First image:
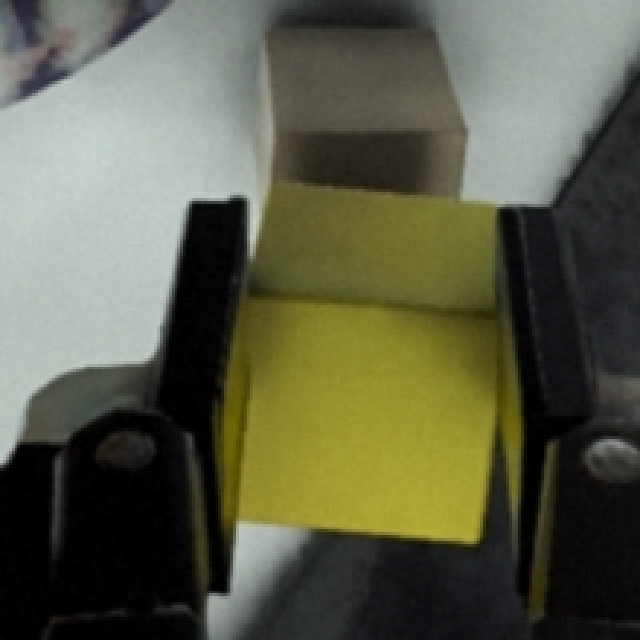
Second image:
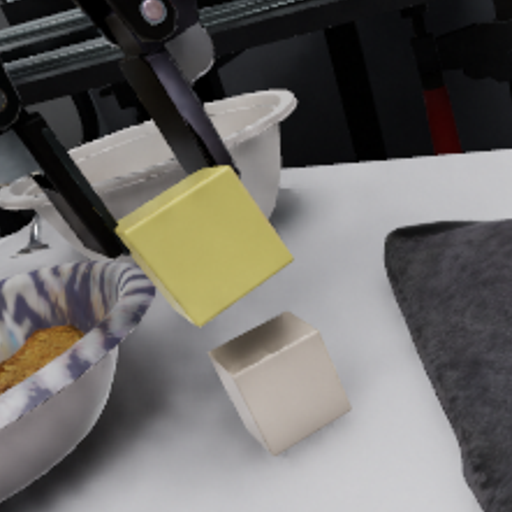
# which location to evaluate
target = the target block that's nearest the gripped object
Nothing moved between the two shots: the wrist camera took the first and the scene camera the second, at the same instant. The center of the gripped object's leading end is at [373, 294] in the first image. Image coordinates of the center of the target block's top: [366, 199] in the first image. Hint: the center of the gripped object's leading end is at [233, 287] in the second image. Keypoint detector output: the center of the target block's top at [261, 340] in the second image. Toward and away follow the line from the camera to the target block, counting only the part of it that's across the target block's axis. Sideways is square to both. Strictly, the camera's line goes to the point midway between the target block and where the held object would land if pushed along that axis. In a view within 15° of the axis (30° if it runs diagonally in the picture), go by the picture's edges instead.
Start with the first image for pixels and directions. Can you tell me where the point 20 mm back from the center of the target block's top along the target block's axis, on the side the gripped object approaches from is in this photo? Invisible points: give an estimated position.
[390, 290]

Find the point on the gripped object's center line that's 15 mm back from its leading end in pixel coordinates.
[372, 357]

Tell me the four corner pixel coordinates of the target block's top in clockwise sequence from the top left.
[273, 130], [471, 130], [454, 263], [263, 266]

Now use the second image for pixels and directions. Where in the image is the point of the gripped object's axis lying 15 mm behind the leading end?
[200, 239]

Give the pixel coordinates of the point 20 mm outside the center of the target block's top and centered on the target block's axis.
[234, 277]

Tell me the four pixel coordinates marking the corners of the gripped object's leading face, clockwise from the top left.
[175, 312], [262, 251], [296, 259], [199, 329]

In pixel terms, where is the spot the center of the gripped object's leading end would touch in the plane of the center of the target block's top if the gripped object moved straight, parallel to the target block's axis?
[258, 345]

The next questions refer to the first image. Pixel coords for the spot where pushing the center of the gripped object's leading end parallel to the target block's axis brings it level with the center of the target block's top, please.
[352, 210]

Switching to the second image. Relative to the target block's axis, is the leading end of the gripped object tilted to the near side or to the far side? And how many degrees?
6° to the near side

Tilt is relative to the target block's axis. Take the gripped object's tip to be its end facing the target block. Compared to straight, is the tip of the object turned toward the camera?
Yes

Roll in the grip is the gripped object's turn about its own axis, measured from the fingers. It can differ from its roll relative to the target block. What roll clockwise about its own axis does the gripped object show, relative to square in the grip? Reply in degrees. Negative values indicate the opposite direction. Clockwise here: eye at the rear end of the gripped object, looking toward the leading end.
6

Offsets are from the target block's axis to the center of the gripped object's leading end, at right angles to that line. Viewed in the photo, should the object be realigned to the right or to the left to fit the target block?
Right

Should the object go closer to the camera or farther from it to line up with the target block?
Farther

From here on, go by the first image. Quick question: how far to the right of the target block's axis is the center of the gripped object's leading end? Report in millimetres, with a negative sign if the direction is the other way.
-2

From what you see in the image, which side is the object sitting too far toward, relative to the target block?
The left
